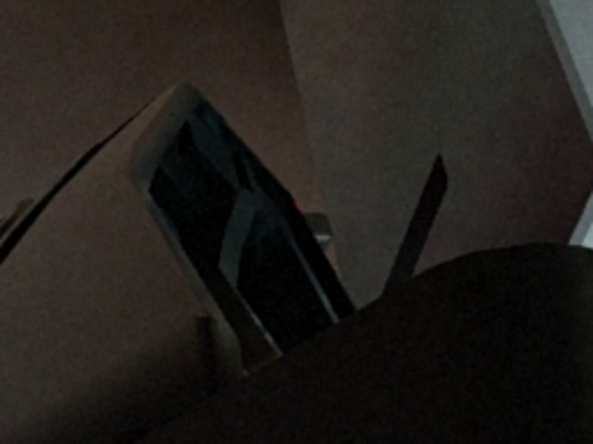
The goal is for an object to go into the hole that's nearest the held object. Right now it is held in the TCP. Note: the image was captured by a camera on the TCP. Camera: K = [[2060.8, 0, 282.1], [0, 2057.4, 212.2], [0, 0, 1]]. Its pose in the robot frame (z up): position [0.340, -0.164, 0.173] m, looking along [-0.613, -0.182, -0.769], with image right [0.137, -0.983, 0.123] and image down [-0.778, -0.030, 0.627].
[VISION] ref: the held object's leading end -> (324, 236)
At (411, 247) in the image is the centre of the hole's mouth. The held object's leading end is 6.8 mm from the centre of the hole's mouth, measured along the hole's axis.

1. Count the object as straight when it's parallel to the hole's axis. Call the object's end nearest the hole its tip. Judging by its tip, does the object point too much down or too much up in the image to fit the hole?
up

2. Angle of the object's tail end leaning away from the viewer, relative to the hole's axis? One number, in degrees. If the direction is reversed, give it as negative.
-13

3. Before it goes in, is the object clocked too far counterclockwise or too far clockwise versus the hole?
clockwise

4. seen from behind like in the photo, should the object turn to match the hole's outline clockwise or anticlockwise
anticlockwise

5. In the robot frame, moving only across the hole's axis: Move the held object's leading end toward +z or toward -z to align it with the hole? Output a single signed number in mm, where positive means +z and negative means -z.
0

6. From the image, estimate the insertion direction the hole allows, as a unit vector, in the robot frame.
[-0.14, -0.99, 0.00]

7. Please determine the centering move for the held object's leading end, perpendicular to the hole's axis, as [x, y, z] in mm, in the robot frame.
[0.2, 0.0, 0.2]

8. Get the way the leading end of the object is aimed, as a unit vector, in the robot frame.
[-0.18, -0.95, -0.24]

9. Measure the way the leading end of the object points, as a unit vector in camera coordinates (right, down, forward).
[0.88, 0.02, 0.47]

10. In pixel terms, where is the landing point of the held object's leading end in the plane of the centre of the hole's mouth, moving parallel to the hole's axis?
(410, 248)
